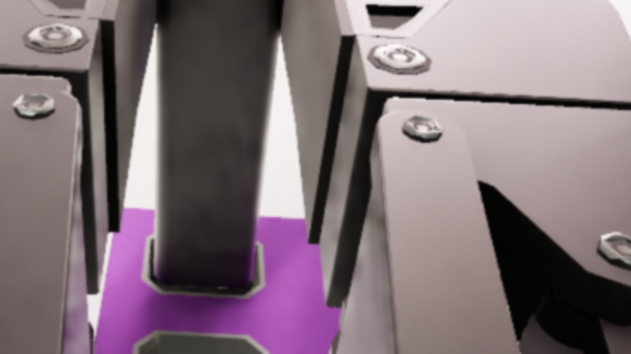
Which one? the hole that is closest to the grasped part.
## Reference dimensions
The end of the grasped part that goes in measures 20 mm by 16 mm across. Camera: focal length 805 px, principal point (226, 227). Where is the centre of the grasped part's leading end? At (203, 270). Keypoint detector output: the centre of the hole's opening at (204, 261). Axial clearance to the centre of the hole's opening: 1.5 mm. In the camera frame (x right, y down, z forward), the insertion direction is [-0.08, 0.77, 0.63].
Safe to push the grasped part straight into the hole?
Not yet. Shift the grasped part 5 mm away from the viewer. Then push it straight in.
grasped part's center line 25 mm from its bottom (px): (209, 173)
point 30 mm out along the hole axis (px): (214, 145)
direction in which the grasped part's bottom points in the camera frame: [-0.06, 0.78, 0.63]
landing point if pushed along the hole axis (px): (202, 275)
